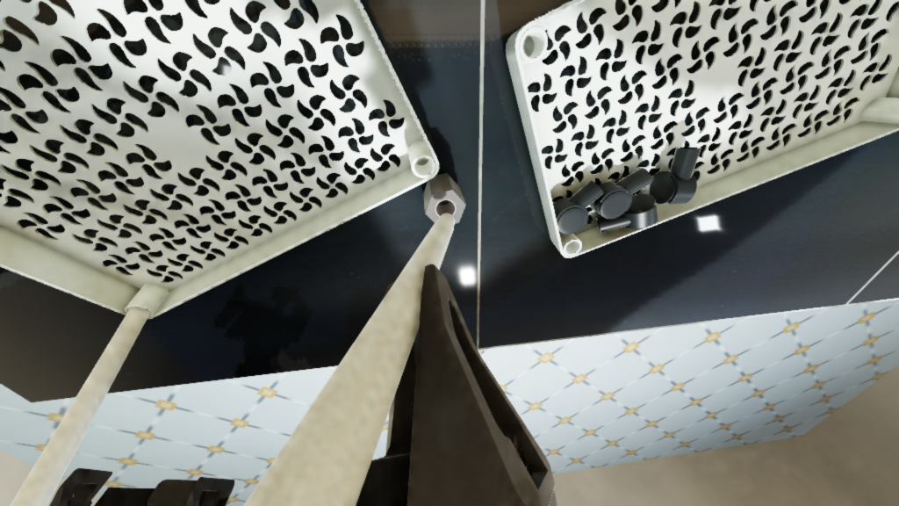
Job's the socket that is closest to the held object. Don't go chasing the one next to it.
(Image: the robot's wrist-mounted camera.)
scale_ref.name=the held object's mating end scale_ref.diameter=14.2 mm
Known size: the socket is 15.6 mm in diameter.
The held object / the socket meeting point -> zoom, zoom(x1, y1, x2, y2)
zoom(390, 170, 490, 270)
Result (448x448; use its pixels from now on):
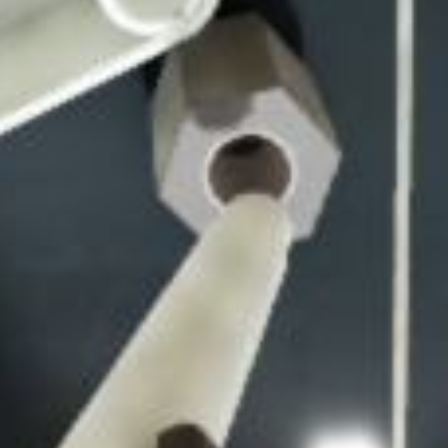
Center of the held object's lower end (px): (256, 228)
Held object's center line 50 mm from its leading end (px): (211, 317)
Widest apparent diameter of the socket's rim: 84 px
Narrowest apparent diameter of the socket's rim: 78 px
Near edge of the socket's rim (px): (240, 135)
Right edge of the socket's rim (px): (291, 164)
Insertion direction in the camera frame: [-0.11, -0.53, 0.84]
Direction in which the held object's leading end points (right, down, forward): [0.11, -0.35, 0.93]
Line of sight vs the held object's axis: 16°
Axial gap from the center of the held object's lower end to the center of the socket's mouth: 18.3 mm
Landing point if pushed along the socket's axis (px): (246, 185)

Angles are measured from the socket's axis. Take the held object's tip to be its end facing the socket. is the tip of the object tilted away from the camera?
yes

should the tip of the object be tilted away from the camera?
no

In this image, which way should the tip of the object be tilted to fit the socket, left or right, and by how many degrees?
Left, 10 degrees

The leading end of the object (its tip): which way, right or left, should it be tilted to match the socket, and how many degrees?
Left, 10°
